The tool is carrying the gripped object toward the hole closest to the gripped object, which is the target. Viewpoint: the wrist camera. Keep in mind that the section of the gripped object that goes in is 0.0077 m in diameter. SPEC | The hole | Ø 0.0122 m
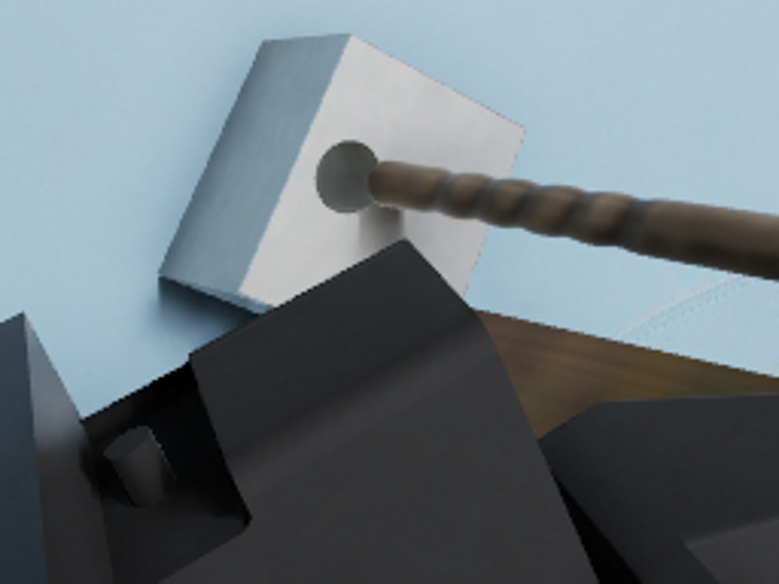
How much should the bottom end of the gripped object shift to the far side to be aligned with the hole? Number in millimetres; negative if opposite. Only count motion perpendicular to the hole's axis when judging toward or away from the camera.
-6.1
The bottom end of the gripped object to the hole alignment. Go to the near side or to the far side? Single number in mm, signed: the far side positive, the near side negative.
-6.1
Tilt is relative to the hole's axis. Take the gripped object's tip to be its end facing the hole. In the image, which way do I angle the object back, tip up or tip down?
Tip down
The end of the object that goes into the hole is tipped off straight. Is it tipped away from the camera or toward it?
toward
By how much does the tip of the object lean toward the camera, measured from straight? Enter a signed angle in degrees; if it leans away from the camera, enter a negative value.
3°
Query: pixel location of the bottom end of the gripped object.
(385, 182)
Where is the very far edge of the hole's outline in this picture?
(381, 179)
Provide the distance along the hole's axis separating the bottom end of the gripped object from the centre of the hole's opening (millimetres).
1.5
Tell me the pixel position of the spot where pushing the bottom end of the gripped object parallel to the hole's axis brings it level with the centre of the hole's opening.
(380, 181)
